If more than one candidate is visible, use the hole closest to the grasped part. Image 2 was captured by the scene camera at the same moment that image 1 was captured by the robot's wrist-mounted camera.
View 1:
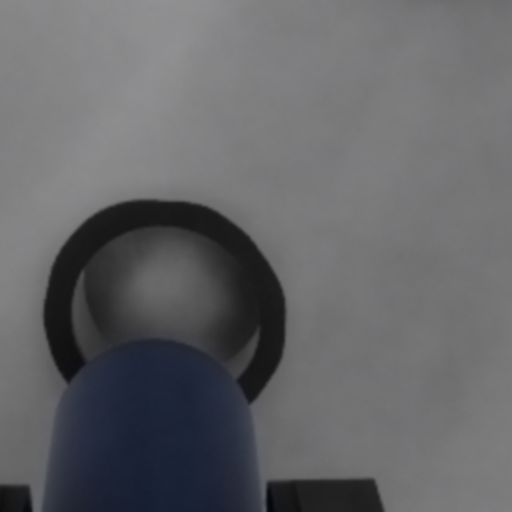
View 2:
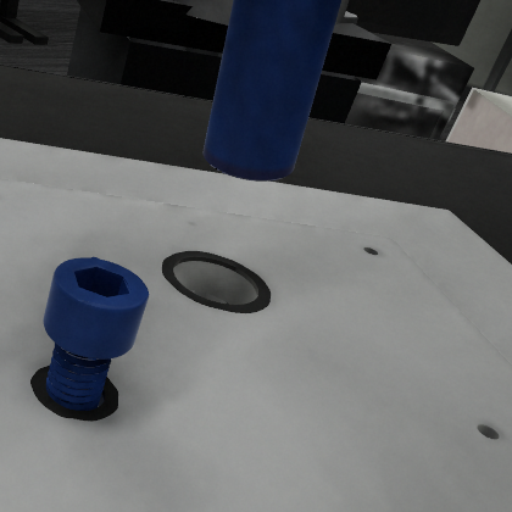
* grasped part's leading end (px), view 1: (153, 438)
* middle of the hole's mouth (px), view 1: (165, 318)
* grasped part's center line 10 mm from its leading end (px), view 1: (152, 485)
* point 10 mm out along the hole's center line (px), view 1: (152, 363)
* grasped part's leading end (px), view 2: (247, 161)
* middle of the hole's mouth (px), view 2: (215, 279)
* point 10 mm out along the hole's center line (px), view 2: (231, 235)
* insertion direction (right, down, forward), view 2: [-0.20, 0.83, 0.52]
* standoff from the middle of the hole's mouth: 25 mm
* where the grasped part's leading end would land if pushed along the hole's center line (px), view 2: (206, 277)
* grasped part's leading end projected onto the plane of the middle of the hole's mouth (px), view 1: (186, 320)
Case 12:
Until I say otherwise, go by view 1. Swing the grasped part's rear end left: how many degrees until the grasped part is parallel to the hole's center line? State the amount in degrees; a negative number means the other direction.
5
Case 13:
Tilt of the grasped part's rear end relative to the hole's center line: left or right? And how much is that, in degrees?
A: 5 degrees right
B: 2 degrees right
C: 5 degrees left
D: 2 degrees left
A
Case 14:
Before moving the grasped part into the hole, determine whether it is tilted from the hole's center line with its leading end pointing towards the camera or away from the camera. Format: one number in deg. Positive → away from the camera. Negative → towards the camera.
6
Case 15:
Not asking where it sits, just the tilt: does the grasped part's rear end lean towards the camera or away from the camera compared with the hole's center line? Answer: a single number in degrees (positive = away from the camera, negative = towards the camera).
-6
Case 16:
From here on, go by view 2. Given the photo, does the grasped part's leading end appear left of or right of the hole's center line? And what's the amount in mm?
left, 2 mm
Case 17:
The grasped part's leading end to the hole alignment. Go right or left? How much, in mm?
right, 2 mm
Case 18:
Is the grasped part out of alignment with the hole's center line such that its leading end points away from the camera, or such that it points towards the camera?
away
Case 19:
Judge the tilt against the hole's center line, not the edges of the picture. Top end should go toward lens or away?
away
